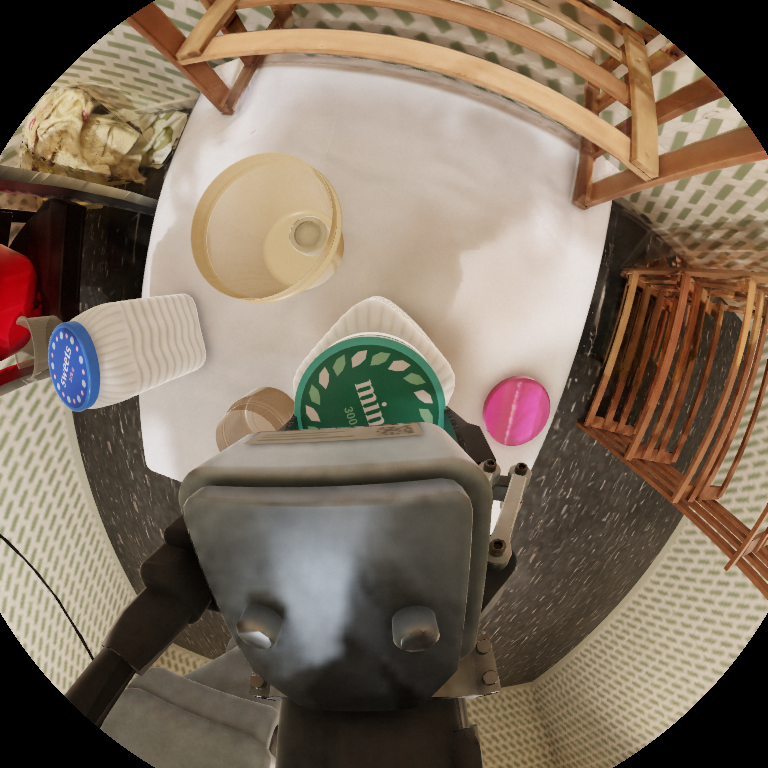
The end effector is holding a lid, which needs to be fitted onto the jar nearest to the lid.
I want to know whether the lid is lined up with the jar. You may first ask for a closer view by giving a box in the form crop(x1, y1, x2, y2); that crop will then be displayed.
crop(220, 300, 500, 580)
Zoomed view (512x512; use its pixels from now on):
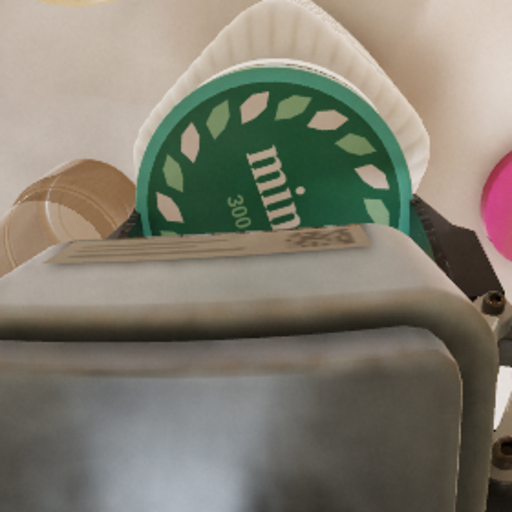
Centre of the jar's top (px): [276, 190]
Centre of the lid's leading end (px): [274, 200]
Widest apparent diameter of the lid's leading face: 264 px
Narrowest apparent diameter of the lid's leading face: 253 px
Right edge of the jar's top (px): [401, 204]
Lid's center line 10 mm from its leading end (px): [272, 208]
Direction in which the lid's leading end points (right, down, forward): [0.00, -0.18, 0.98]
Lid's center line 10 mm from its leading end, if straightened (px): [272, 211]
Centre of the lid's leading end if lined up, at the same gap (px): [275, 196]
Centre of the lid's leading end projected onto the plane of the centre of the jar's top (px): [274, 193]

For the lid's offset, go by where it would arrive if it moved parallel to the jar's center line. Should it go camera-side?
Yes.

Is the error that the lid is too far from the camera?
Yes

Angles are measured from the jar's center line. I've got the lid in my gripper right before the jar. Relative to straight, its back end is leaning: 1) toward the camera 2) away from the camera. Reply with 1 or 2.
1

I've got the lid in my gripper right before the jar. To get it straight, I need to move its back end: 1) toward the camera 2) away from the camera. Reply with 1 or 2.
2
